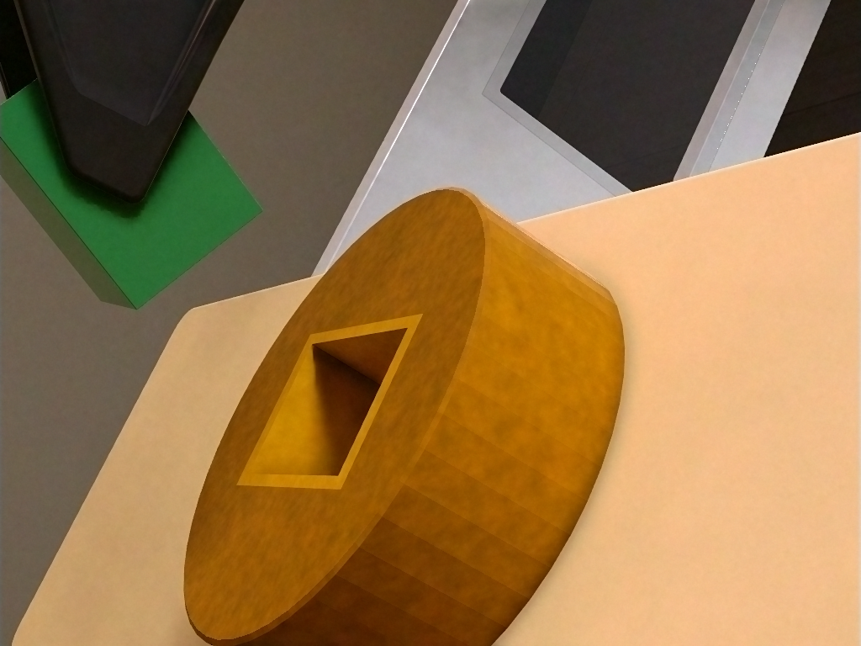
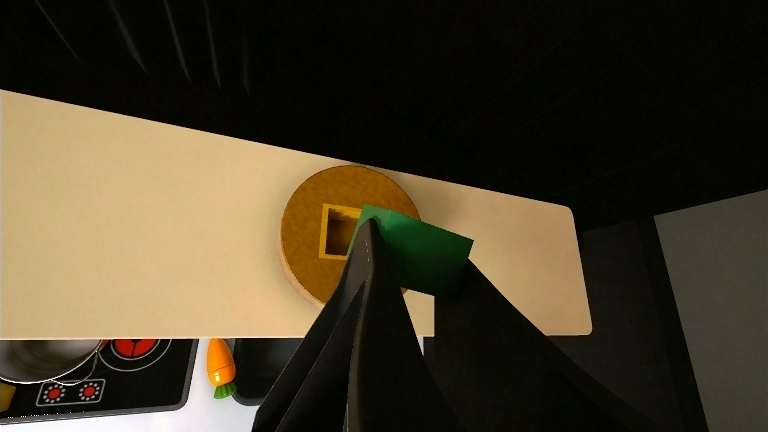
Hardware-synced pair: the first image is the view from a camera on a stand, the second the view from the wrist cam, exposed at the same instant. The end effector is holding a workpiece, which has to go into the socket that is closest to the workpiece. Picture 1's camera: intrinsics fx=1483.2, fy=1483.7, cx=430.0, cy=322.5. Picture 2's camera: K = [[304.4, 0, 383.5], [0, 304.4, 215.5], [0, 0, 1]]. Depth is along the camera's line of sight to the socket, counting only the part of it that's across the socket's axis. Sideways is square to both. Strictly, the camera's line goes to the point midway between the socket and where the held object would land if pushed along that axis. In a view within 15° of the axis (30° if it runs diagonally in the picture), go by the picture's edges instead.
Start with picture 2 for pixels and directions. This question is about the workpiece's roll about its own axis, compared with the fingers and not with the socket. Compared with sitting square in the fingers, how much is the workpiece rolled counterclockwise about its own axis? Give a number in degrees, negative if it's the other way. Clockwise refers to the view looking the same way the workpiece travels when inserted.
-1
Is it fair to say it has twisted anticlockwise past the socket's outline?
No
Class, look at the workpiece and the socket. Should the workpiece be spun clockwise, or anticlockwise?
anticlockwise
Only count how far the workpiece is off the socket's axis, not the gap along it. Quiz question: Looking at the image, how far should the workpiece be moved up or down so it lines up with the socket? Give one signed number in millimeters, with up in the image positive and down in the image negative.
+11.6 mm
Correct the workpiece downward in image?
No
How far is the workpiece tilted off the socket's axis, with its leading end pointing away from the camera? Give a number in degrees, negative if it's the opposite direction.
14
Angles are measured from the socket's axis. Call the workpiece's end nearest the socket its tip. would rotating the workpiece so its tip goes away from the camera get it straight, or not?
no
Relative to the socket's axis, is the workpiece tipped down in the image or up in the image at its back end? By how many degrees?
down, 17 deg
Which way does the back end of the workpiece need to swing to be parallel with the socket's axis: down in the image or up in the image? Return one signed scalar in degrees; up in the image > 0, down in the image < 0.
17
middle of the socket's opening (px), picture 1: (324, 404)
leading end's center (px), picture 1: (177, 258)
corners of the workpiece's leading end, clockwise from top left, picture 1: (101, 301), (212, 214), (263, 210), (136, 310)
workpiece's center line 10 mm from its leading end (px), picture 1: (141, 211)
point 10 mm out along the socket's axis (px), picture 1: (277, 376)
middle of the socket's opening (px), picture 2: (359, 234)
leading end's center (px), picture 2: (390, 241)
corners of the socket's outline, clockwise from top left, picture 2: (328, 207), (390, 216), (389, 259), (325, 254)
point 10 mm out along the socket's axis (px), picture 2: (365, 230)
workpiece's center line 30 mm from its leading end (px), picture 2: (416, 254)
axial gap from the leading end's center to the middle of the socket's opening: 33.7 mm
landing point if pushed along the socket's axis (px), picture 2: (367, 252)
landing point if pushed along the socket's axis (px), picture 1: (336, 354)
